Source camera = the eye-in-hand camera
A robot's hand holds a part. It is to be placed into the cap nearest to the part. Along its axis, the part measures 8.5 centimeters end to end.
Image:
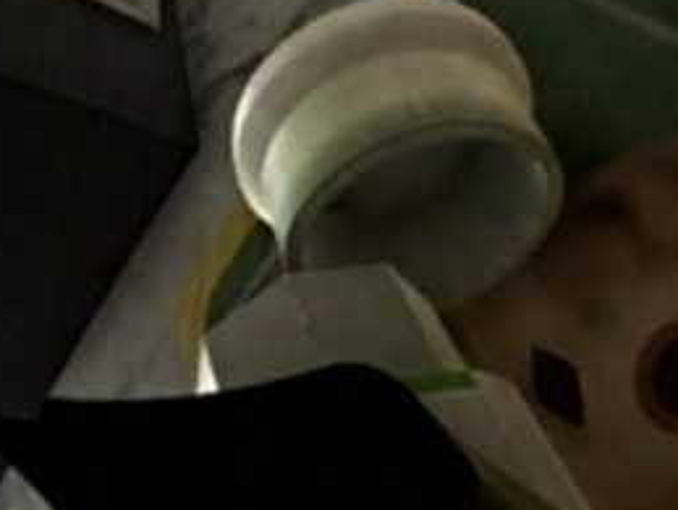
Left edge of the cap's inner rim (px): [305, 277]
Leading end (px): [314, 351]

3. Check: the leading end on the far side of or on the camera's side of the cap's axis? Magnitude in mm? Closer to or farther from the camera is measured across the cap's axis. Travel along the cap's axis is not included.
Far side, 2.5 mm

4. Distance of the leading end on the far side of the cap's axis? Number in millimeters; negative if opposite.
2.5
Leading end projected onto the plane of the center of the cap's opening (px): [299, 295]
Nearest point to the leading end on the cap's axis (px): [452, 289]
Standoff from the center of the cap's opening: 6.7 mm
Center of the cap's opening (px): [429, 235]
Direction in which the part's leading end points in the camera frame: [-0.38, -0.65, 0.66]
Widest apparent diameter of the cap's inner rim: 260 px
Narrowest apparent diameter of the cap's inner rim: 157 px

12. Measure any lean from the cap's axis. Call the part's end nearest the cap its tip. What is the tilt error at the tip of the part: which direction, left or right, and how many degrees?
Left, 7°

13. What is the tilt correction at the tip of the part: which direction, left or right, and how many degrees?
Right, 7°
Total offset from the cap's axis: 14.3 mm
